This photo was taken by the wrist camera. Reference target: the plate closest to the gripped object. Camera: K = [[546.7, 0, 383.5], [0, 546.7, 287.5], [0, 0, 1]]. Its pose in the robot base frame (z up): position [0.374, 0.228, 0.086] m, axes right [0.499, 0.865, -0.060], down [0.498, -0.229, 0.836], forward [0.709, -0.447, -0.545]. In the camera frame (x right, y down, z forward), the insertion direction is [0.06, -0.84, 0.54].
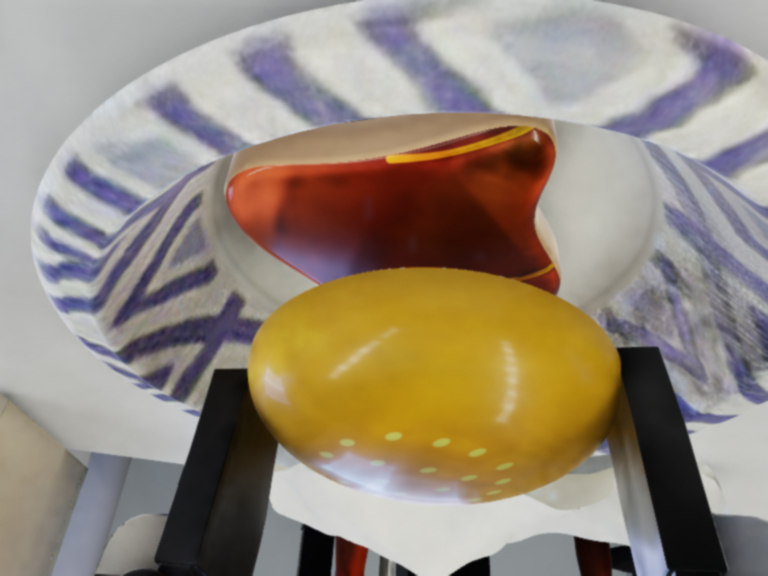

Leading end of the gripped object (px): (429, 387)
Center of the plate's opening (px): (427, 363)
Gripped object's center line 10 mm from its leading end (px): (427, 433)
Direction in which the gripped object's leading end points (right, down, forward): [0.09, -0.75, 0.66]
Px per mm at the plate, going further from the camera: 2.1
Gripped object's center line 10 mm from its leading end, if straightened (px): (428, 436)
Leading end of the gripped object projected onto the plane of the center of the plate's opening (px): (430, 360)

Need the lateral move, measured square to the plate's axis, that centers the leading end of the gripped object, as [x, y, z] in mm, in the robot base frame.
[1.0, -1.2, 0.0]

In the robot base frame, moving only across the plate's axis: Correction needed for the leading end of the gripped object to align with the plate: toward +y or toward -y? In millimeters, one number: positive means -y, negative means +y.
1.2

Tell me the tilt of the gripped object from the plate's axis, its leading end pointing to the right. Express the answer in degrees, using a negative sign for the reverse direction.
1

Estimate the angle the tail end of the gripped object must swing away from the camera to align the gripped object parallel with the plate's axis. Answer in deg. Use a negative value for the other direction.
8

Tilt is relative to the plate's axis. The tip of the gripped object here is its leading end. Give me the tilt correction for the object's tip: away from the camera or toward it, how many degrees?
Toward the camera, 8°

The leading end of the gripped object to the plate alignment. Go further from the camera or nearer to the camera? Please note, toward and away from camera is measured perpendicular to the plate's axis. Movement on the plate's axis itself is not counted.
Further

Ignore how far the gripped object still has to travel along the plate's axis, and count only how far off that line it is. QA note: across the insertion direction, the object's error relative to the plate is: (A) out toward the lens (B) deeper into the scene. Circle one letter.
A

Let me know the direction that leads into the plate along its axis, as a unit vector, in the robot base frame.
[0.00, 0.00, -1.00]

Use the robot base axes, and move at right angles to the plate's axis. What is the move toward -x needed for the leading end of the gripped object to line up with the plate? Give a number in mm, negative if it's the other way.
-1.0

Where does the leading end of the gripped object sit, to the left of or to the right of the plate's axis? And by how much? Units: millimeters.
0.6 mm right
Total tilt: 8°
